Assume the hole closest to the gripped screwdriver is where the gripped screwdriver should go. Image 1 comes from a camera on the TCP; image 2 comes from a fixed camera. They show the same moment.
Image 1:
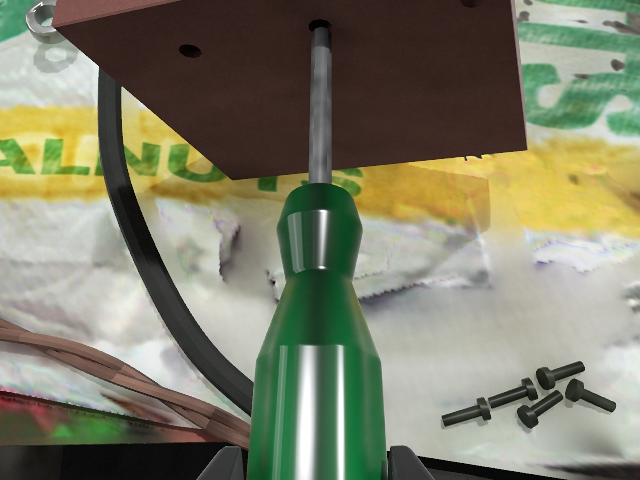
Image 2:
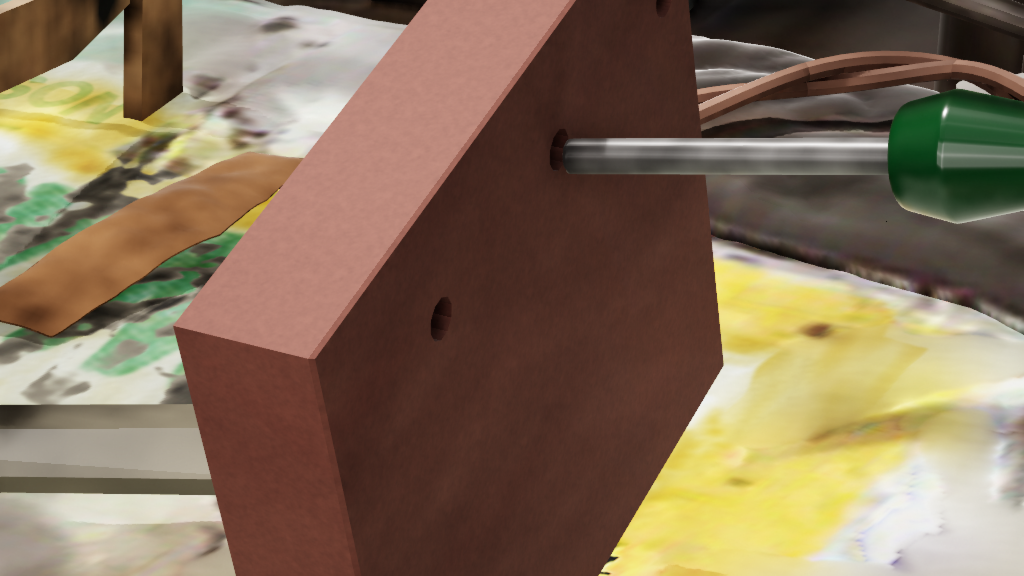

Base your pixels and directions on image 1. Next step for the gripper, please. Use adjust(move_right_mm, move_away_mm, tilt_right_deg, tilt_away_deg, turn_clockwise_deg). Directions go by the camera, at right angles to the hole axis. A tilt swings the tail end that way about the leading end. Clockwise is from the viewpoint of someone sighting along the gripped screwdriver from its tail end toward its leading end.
adjust(-0.4, -0.8, -2, 11, 0)
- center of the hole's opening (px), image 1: (320, 27)
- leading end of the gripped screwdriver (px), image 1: (321, 33)
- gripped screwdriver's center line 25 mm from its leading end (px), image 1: (320, 111)
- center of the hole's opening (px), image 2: (558, 149)
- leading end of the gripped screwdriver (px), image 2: (567, 156)
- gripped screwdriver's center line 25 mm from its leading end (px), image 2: (734, 156)
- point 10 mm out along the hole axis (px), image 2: (623, 163)
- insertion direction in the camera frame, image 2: [-0.90, -0.20, 0.39]
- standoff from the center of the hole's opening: 1.3 mm
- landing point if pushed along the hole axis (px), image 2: (559, 154)
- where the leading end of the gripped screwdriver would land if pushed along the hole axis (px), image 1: (321, 29)
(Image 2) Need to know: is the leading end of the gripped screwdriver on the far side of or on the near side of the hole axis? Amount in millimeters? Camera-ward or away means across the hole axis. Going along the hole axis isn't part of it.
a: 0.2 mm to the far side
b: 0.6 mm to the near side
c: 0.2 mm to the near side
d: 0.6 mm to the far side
d
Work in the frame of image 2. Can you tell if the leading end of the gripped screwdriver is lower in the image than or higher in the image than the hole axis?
lower
